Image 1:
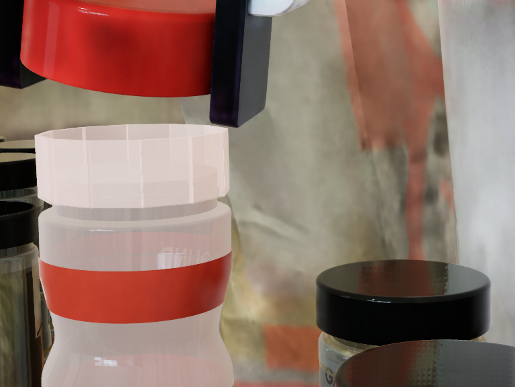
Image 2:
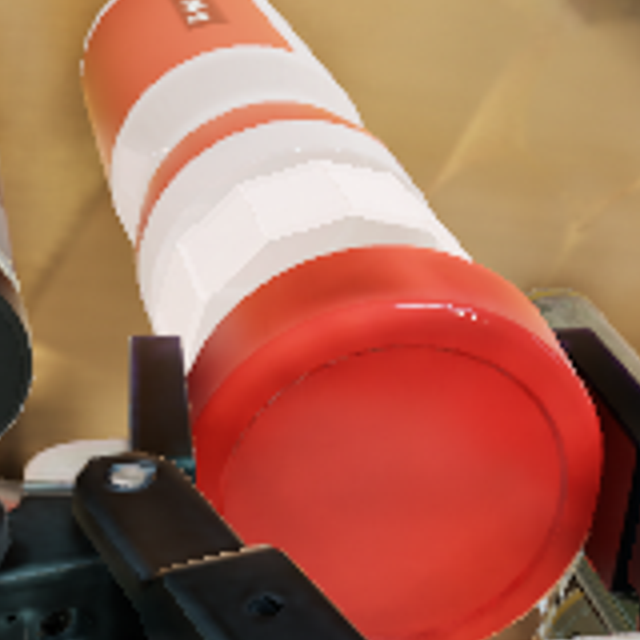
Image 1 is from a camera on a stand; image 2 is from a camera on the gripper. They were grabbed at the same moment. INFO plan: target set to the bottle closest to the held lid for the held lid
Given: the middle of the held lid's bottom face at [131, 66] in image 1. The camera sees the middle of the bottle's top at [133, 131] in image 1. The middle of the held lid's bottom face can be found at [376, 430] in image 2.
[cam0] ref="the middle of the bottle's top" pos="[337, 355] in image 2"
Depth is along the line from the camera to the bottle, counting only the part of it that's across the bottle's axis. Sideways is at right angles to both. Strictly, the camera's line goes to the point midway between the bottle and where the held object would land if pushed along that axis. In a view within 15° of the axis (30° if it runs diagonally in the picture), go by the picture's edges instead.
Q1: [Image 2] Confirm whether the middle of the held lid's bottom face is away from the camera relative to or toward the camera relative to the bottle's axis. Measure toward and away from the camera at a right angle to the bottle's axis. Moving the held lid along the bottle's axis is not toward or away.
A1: away
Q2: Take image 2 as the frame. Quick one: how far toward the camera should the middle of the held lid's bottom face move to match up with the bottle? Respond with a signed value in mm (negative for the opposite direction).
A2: 1.9
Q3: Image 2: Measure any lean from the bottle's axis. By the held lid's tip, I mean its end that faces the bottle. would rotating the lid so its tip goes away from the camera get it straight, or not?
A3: no
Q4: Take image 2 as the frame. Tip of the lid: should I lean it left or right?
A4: Left.
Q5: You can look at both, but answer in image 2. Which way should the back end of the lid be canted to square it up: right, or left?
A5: It should be canted right.
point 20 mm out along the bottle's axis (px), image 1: [130, 51]
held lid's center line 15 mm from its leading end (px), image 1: [136, 7]
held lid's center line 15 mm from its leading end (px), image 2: [391, 487]
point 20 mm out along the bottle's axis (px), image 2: [382, 437]
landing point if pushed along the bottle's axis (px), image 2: [340, 365]
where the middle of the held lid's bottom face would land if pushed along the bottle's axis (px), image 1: [133, 131]
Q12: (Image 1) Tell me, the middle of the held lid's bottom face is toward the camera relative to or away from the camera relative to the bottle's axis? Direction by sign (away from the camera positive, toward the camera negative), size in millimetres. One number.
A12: 2.0
